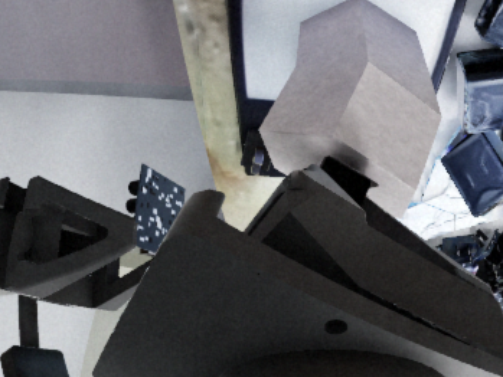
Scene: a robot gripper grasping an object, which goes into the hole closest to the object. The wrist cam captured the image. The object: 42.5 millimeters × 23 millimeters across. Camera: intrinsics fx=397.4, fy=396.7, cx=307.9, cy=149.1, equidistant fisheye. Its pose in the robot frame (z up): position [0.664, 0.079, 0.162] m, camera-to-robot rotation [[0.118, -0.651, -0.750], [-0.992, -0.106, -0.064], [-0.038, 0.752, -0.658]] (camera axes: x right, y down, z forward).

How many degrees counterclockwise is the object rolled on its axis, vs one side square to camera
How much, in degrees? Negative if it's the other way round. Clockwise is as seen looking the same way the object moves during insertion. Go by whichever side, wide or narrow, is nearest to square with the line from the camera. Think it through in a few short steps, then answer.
Across its leading end, its midline runs from (313, 165) to (355, 190)
Square to the camera, that would run from (312, 167) to (357, 188)
So it's rolled about 11° clockwise
Answer: -11
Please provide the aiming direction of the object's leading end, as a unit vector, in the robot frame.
[0.31, -0.37, -0.88]
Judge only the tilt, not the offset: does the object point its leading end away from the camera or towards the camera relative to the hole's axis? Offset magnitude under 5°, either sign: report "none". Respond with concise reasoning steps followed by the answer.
If it were straight, the object would be seen about 71° from end-on
It's seen about 70° from end-on
Its rear end leans 71 - 70 = 1° towards the camera, so its leading end points away from the camera
Answer: none
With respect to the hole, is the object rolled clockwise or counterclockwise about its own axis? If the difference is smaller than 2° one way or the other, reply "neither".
counterclockwise
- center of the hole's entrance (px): (335, 178)
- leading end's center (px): (334, 178)
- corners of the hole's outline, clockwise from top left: (296, 172), (334, 155), (381, 185), (335, 195)
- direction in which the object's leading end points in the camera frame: [0.43, -0.82, 0.37]
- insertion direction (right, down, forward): [0.42, -0.83, 0.36]
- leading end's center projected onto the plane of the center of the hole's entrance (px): (335, 176)
